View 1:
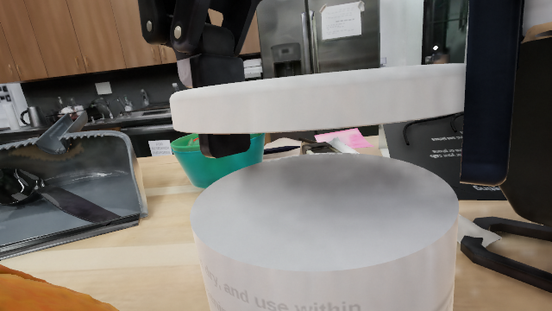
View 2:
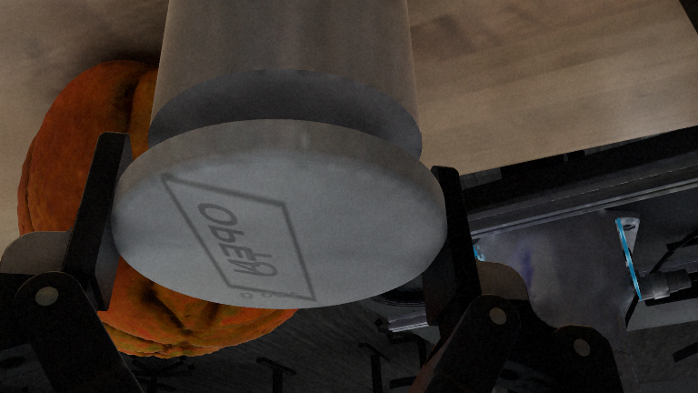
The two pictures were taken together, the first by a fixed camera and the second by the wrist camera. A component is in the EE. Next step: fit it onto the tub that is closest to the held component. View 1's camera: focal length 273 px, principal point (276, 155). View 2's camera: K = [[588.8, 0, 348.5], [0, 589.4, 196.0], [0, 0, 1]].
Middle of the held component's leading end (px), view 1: (312, 113)
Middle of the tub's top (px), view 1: (313, 187)
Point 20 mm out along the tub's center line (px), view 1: (307, 122)
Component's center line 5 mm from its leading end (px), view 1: (311, 95)
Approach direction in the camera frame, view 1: [0.12, 0.95, 0.27]
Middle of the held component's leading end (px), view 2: (284, 219)
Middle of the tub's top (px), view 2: (288, 156)
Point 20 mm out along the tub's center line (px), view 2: (287, 222)
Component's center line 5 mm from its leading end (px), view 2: (284, 237)
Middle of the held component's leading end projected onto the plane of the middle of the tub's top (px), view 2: (285, 146)
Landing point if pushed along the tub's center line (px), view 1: (318, 180)
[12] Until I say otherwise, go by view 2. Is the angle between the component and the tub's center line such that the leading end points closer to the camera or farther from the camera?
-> Farther
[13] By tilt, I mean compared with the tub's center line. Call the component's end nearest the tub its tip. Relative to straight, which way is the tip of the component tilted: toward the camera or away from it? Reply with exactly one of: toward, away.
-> away
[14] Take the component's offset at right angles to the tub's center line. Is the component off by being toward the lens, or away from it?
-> Toward the lens, 5 mm.
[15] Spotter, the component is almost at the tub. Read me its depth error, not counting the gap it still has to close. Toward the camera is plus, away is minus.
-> +5 mm
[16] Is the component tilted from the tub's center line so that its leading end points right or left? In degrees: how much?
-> 0°
